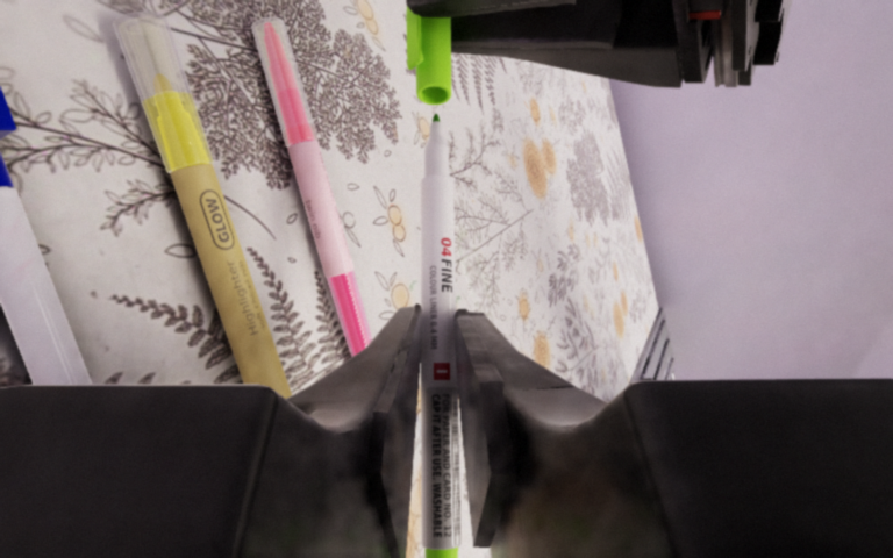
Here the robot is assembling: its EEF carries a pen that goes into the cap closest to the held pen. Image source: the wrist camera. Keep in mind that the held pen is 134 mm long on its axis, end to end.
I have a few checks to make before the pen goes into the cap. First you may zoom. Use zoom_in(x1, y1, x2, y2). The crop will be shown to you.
zoom_in(360, 80, 510, 230)
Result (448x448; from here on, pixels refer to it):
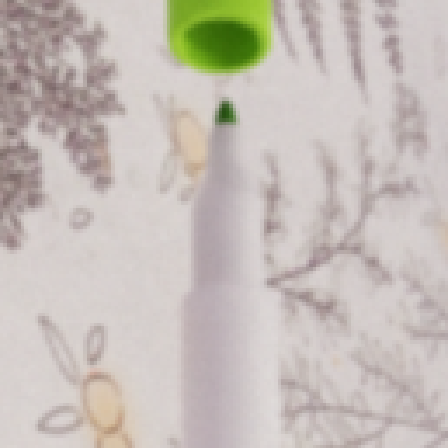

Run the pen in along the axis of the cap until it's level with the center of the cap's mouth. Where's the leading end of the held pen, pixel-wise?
[225, 62]

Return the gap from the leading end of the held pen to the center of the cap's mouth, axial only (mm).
4.7

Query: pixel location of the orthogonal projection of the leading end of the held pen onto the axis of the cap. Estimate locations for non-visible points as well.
[220, 83]

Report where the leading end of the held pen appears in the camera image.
[225, 101]

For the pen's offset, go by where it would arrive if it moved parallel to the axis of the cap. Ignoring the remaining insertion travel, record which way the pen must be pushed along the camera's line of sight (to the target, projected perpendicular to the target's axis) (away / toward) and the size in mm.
Toward, 3.4 mm

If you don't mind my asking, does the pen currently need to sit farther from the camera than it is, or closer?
closer

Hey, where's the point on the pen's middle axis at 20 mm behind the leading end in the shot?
[227, 272]

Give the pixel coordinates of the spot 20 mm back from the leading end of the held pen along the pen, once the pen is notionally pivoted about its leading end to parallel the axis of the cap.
[227, 271]

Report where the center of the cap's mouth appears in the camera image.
[220, 43]

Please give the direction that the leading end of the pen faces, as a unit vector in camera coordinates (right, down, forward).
[-0.02, -0.97, 0.26]

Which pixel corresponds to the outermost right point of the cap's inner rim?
[259, 43]

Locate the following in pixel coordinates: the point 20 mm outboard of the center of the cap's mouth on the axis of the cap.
[221, 214]
